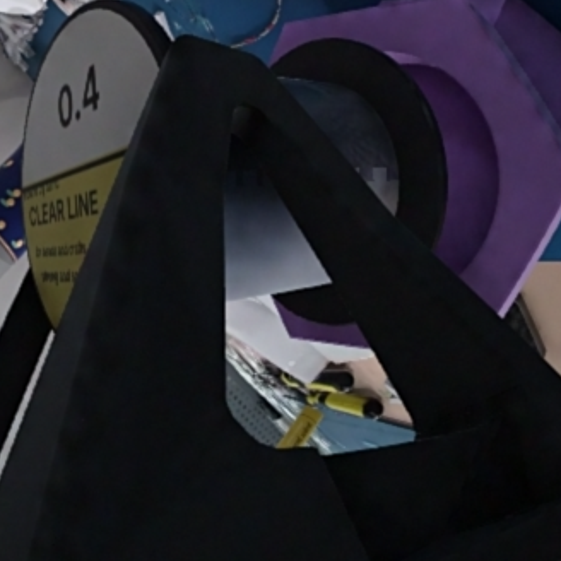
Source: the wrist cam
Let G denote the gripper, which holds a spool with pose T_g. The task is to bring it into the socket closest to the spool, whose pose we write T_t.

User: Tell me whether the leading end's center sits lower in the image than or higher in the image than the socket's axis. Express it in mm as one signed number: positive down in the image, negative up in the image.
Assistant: 0

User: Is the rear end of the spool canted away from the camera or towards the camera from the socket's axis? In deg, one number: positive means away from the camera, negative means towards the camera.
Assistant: 14.9

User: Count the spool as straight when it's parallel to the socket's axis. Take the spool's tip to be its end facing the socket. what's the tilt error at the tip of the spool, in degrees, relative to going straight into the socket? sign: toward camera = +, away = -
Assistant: +14.9°
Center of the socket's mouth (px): (375, 179)
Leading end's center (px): (327, 182)
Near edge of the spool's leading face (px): (449, 176)
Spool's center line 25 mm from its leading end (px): (247, 185)
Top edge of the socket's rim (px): (367, 52)
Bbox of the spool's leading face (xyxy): [237, 39, 449, 323]
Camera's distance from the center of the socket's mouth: 17.5 cm
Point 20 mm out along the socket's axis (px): (345, 180)
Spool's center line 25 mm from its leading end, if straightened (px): (271, 184)
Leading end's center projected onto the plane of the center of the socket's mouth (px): (378, 180)
